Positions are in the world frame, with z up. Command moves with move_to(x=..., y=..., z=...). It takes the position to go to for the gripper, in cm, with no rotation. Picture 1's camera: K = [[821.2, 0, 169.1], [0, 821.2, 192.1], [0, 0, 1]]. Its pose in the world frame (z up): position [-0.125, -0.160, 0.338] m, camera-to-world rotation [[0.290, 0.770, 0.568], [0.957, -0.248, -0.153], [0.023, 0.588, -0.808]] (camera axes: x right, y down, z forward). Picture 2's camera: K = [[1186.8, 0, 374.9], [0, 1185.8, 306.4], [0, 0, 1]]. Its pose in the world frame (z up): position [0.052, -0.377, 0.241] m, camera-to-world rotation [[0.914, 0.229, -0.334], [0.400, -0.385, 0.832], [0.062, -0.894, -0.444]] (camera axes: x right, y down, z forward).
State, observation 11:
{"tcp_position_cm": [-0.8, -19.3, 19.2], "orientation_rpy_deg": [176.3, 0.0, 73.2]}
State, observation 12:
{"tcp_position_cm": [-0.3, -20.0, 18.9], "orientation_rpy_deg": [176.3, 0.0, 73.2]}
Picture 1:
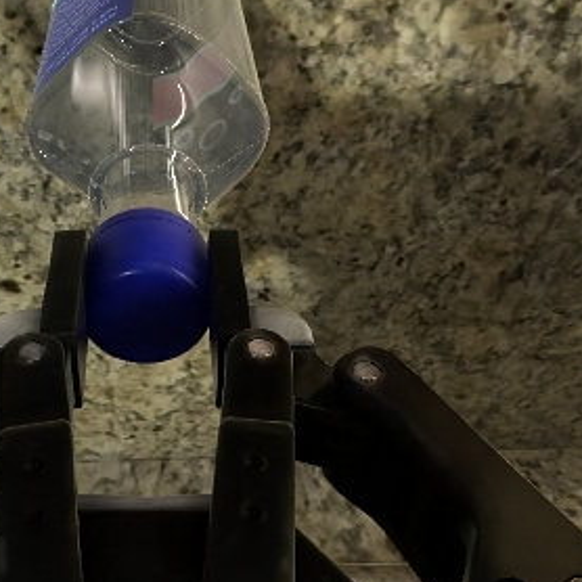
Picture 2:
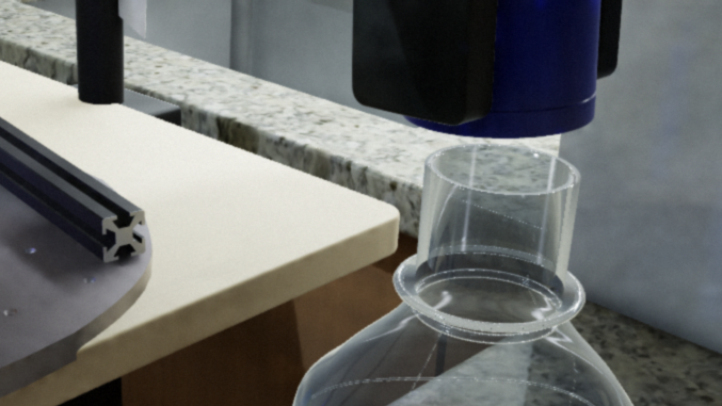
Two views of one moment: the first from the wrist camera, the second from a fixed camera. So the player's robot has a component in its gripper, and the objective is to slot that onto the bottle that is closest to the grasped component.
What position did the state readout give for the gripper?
[-0.3, -20.0, 18.9]

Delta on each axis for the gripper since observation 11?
[0.5, -0.7, -0.3]

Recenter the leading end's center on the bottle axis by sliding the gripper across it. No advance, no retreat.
move_to(x=-0.1, y=-20.0, z=18.9)

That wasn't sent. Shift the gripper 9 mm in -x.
move_to(x=-1.2, y=-20.0, z=18.9)
